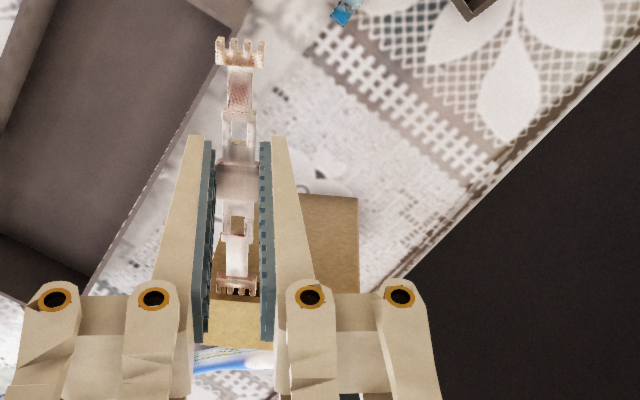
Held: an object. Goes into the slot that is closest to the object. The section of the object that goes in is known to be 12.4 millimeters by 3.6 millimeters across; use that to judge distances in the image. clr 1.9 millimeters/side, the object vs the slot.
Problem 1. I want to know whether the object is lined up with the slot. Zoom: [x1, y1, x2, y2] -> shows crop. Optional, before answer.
[170, 170, 350, 350]
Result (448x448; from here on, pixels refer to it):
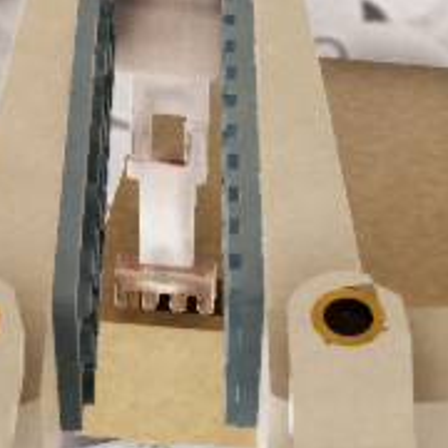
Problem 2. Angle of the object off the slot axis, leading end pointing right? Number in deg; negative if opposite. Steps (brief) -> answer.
Leading end at x=165, y=303
30 mm back along its center line: x=168, y=105
If it were straight, that would be at x=167, y=105
The difference has a component of 1.6 px right
At about 8.46 px/mm, that's 1.6 / 8.46 = 0.2 mm
Its tail end leans asin(0.2 / 30) = 0° that way
Answer: 0
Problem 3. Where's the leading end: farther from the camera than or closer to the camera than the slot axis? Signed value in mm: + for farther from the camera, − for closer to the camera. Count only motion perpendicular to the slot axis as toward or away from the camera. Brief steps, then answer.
Leading end at x=165, y=303, slot at x=196, y=295
Gap along the axis ≈ 0.6 mm
Pushed straight in, it lands at x=165, y=307
Its miss has a component of 11.5 px closer to the camera
Scale that way ≈ 4.87 px/mm
Offset = 11.5 / 4.87 = 2.4 mm
Answer: -2.4
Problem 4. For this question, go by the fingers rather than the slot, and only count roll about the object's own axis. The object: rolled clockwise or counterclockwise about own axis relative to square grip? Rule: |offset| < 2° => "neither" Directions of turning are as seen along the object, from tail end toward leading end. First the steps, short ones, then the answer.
Across its leading end, its midline runs from x=117, y=299 to x=213, y=307
Square in the fingers, that would run from x=116, y=303 to x=213, y=303
So it's rolled about 8° clockwise
Answer: clockwise
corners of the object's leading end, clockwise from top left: x=119, y=291, x=214, y=299, x=211, y=315, x=114, y=307
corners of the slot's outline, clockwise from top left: x=139, y=273, x=261, y=283, x=255, y=318, x=129, y=308
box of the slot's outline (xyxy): [129, 273, 261, 318]
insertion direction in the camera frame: [-0.07, 0.86, 0.51]
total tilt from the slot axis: 0°
